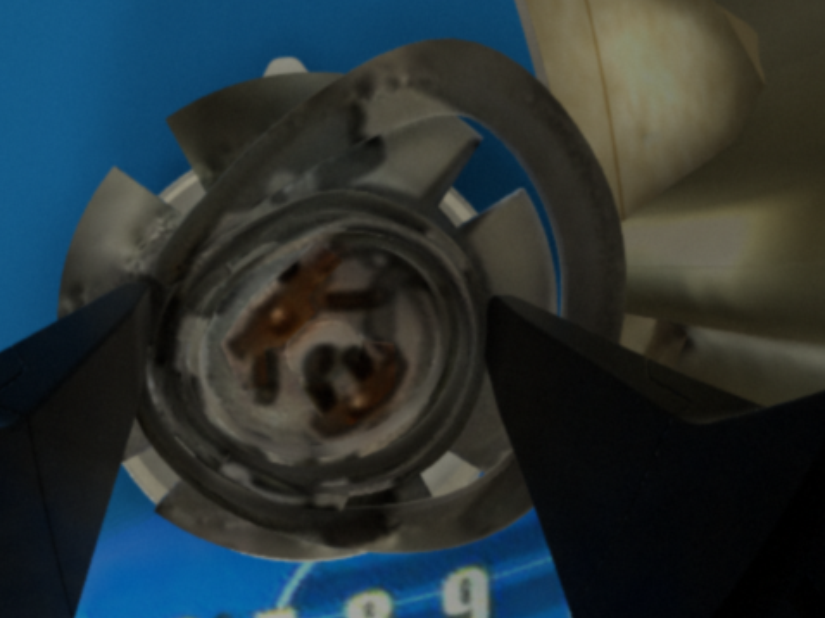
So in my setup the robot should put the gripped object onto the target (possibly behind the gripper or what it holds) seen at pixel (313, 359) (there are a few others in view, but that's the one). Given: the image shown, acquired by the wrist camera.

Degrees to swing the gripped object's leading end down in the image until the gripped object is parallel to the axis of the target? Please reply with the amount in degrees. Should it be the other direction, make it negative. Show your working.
Leading end at (315, 335)
10 mm back along its center line: (320, 348)
If it were straight, that would be at (320, 341)
The difference has a component of 7.2 px down in the image
At about 5.54 px/mm, that's 7.2 / 5.54 = 1.3 mm
Its rear end leans asin(1.3 / 10) = 7° that way, so its leading end points up in the image
=> 7

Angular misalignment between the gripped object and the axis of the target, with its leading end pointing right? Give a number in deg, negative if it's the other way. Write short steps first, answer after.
Leading end at (315, 335)
10 mm back along its center line: (320, 348)
If it were straight, that would be at (320, 341)
The difference has a component of 0.3 px right
At about 5.61 px/mm, that's 0.3 / 5.61 = 0.1 mm
Its rear end leans asin(0.1 / 10) = 1° that way, so its leading end points left
=> -1

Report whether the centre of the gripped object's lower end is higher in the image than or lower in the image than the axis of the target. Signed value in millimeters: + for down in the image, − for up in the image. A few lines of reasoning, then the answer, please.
Leading end at (315, 335), target at (313, 359)
Gap along the axis ≈ 27.8 mm
Pushed straight on, it lands at (304, 321)
Its miss has a component of 37.5 px up in the image
Scale that way ≈ 4.18 px/mm
Offset = 37.5 / 4.18 = 9.0 mm
=> -9.0

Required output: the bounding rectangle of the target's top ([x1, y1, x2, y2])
[90, 134, 524, 562]

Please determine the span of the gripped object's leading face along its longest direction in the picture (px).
495 px

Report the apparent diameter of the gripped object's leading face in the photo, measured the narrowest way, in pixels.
474 px

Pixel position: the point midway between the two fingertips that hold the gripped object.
(310, 319)
